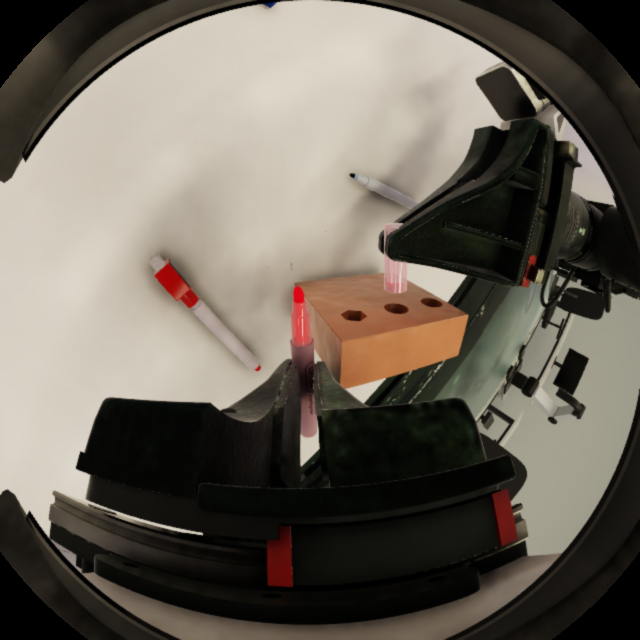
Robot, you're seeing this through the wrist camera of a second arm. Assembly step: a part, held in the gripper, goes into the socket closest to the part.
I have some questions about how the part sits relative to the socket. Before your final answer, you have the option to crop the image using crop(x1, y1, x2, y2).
crop(320, 180, 470, 330)
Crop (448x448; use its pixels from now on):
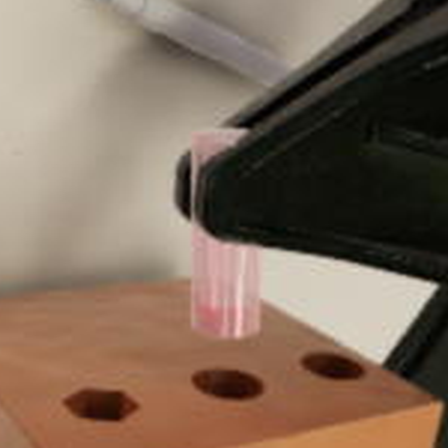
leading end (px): (225, 325)
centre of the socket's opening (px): (228, 383)
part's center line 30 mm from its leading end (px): (225, 178)
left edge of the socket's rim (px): (191, 379)
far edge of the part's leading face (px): (226, 313)
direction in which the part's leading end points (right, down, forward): [0.09, 0.88, 0.46]
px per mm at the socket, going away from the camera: 2.0
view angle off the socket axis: 67 degrees
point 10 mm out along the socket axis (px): (233, 337)
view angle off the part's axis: 68 degrees
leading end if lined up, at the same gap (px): (234, 332)
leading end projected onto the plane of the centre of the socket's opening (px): (219, 376)

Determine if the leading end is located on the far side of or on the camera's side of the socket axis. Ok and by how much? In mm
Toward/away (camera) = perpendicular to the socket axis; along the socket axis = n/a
far side, 3.3 mm

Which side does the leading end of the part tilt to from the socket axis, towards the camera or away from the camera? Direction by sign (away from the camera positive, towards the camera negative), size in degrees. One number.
2

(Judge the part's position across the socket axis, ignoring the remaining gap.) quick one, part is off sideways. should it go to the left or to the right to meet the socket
to the right

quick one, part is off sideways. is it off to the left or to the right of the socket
to the left

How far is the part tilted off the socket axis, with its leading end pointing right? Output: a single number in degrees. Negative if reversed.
5
